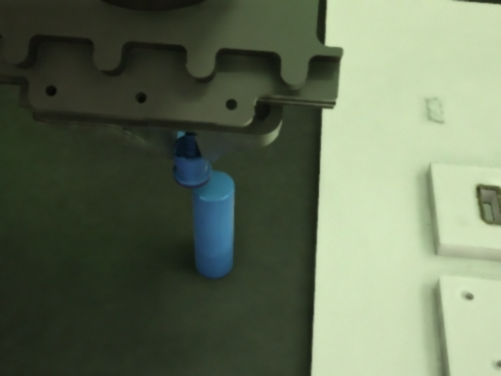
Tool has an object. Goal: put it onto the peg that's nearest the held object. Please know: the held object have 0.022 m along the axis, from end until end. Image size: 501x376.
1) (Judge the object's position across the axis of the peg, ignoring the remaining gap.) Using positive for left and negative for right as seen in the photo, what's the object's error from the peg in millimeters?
+7.6 mm
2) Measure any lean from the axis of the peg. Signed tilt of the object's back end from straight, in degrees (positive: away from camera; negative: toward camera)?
-4.6°
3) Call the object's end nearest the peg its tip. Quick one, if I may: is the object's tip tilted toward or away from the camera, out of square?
Away
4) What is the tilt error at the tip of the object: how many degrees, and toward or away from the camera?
4.6° away from the camera
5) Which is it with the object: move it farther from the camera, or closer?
Move it closer to the camera, 1.1 mm.
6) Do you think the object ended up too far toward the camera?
No
